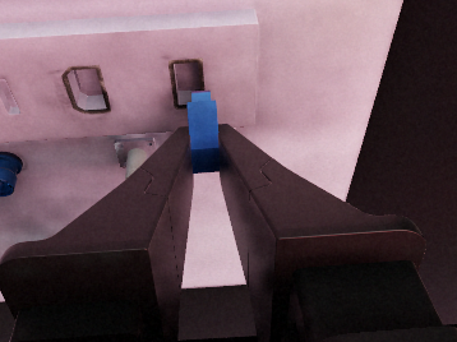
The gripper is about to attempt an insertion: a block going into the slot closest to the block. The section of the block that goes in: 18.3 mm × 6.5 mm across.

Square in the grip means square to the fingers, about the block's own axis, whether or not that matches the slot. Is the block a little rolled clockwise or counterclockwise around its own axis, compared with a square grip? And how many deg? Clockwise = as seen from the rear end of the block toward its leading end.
Counterclockwise, 1 degree
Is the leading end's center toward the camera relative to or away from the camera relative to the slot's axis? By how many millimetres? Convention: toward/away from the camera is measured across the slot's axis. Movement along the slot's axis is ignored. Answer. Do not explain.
Away, 2.8 mm
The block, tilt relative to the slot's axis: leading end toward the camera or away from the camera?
Away
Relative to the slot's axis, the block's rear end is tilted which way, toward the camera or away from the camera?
Toward
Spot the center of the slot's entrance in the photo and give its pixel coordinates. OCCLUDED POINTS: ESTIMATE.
(187, 85)
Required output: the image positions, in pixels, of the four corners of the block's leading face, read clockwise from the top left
(191, 91), (210, 90), (212, 132), (195, 134)
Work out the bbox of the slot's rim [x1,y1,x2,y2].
[173, 62, 201, 106]
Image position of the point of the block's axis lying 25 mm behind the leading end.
(205, 158)
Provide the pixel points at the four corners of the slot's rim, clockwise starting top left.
(173, 63), (198, 62), (201, 104), (178, 106)
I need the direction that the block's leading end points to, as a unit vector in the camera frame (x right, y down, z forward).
[-0.06, -0.58, 0.81]
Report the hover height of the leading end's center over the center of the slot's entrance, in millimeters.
11.8 mm
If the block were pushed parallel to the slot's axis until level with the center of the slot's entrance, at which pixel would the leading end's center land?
(201, 90)
